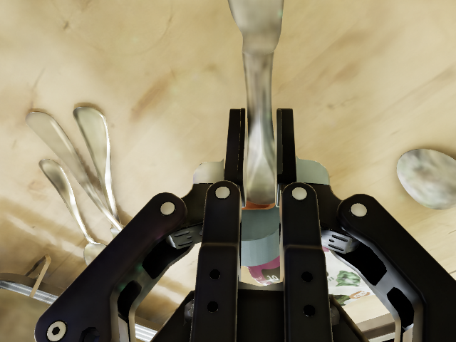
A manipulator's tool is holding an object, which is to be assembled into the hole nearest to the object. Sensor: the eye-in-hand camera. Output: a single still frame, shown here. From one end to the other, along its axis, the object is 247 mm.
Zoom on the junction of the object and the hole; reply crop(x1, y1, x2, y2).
crop(160, 90, 370, 300)
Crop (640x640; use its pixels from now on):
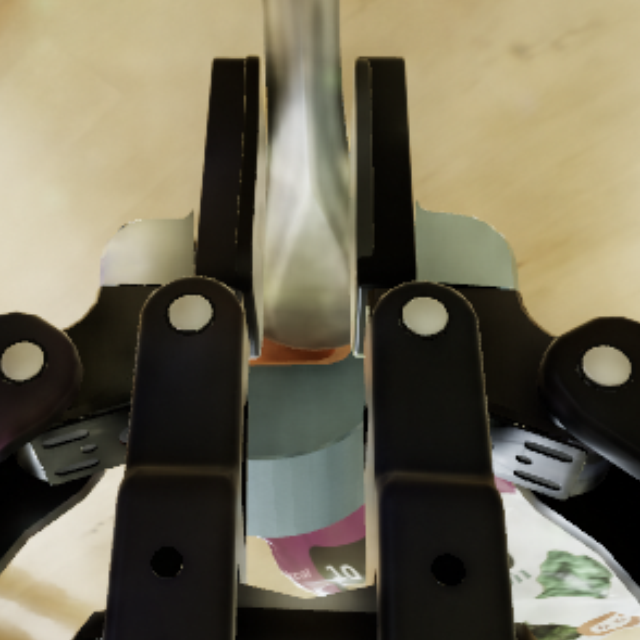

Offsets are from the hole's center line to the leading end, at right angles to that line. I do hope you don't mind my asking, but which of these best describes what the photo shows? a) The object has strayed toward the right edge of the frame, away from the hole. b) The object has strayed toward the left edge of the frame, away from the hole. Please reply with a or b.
a

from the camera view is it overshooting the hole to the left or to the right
to the right

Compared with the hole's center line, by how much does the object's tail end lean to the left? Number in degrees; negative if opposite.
1

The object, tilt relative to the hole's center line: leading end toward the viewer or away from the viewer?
away

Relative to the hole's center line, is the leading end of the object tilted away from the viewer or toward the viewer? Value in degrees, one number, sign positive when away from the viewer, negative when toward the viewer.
14

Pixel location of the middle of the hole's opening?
(265, 345)

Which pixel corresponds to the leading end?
(315, 343)

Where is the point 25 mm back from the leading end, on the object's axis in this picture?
(312, 282)

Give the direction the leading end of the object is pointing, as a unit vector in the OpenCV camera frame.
[0.11, 0.53, 0.84]

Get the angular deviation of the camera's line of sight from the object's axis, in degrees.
27

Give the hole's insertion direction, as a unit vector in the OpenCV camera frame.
[0.09, 0.72, 0.69]

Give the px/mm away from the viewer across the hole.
3.7

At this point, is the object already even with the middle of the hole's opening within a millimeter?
yes

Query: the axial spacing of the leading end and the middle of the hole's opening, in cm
0.0

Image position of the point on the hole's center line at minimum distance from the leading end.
(264, 344)

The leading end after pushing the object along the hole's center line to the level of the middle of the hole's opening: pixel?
(315, 344)
